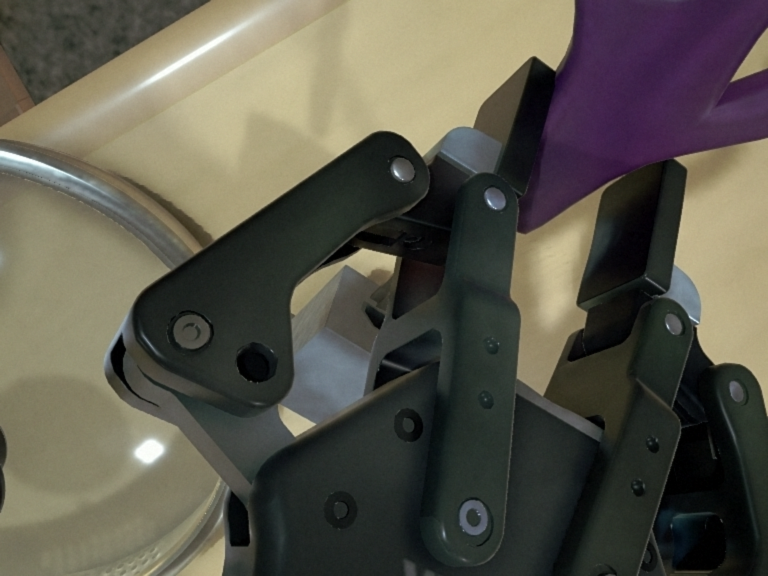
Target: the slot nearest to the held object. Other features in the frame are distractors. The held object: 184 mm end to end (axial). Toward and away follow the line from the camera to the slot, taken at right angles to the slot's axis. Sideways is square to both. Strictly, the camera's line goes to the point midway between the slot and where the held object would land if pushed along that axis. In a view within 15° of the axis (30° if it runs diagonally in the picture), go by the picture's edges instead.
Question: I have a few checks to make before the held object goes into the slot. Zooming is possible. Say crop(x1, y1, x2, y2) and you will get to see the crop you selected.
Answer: crop(330, 240, 440, 350)
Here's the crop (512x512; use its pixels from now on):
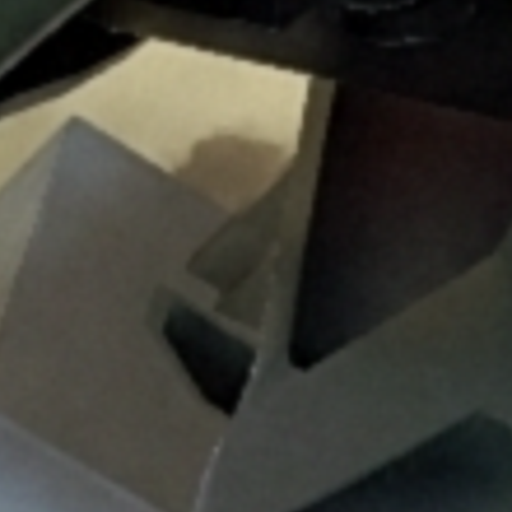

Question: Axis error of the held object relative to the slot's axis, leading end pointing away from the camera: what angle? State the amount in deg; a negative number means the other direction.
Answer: +9.5

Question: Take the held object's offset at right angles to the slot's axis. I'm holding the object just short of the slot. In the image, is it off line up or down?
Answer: up

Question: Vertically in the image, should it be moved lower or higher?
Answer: Lower
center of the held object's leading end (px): (233, 305)
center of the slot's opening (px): (245, 384)
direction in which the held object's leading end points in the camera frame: [-0.47, 0.43, 0.77]
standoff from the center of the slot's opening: 2.3 mm
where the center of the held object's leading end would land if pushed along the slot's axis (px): (216, 321)
